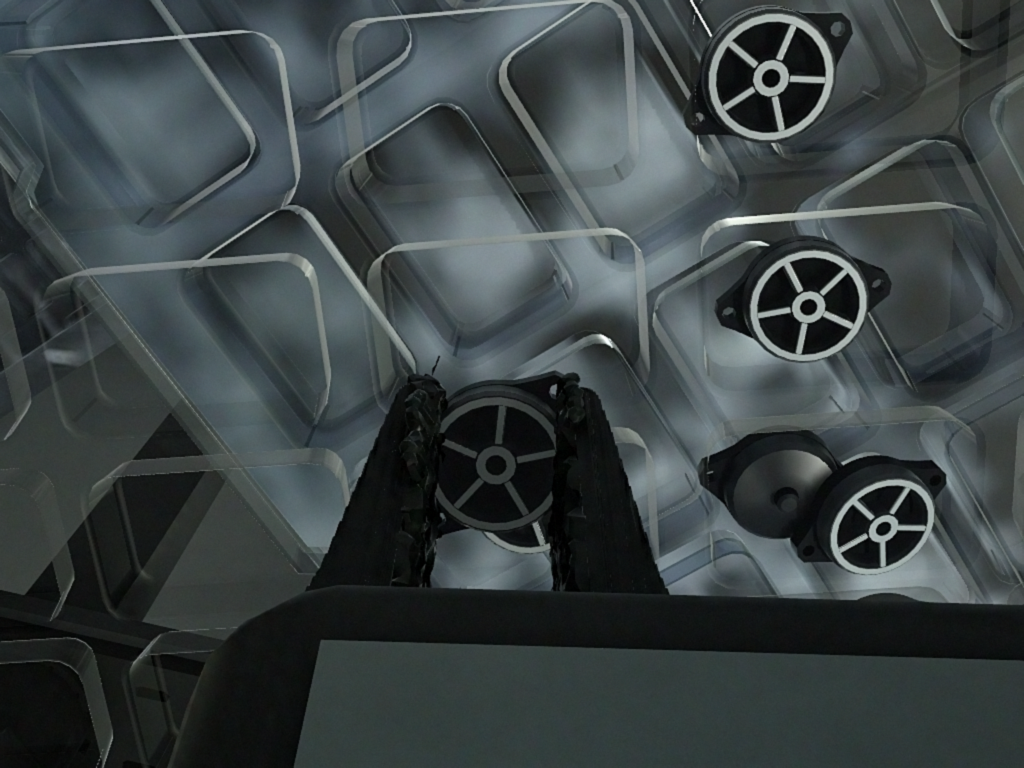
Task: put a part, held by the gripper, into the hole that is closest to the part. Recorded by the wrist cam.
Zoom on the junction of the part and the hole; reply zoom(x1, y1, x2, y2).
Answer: zoom(100, 10, 710, 620)
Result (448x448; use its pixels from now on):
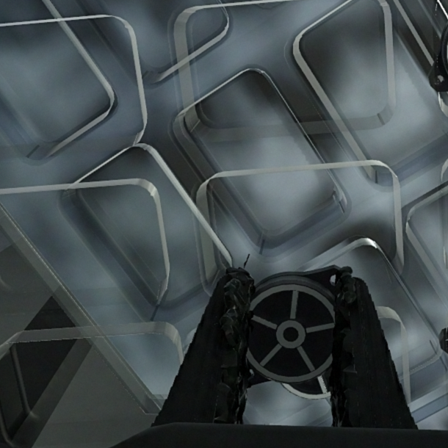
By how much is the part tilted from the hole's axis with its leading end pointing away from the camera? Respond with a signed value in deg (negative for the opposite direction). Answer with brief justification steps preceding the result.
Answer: Leading end at (291, 323)
10 mm back along its center line: (290, 340)
If it were straight, that would be at (289, 347)
The difference has a component of 7.5 px toward the camera
At about 5.43 px/mm, that's 7.5 / 5.43 = 1.4 mm
Its rear end leans asin(1.4 / 10) = 8° that way, so its leading end points away from the camera
Answer: 8
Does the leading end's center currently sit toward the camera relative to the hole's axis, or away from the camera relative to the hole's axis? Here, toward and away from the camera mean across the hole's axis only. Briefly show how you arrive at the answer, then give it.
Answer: Leading end at (291, 323), hole at (300, 234)
Gap along the axis ≈ 28.2 mm
Pushed straight in, it lands at (297, 268)
Its miss has a component of 34.9 px away from the camera
Scale that way ≈ 4.58 px/mm
Offset = 34.9 / 4.58 = 7.6 mm
Answer: Away
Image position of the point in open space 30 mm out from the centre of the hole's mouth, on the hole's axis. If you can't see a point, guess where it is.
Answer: (295, 287)
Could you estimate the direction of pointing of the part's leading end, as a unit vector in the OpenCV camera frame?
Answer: [0.02, -0.22, 0.98]
